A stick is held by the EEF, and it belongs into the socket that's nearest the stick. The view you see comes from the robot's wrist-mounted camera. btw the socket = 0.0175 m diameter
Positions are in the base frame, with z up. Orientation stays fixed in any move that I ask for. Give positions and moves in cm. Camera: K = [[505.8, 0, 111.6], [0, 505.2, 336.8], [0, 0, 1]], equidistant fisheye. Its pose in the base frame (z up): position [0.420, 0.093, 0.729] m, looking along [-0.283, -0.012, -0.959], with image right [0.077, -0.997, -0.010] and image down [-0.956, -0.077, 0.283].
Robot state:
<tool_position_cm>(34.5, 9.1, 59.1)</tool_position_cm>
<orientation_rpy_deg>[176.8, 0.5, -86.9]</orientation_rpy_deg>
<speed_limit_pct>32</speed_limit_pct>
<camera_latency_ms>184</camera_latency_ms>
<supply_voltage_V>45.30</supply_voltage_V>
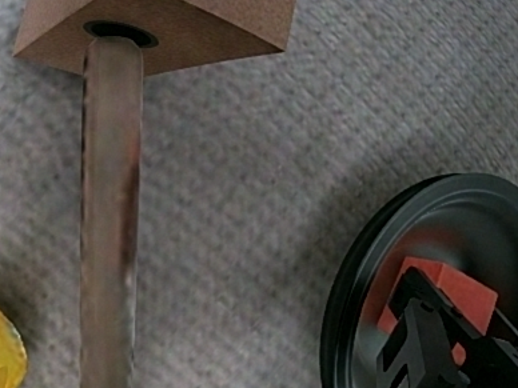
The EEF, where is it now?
(34.5, 9.1, 59.1)
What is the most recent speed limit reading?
32%
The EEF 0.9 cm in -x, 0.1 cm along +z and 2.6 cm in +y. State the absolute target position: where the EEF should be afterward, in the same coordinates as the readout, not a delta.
(33.6, 11.7, 59.2)
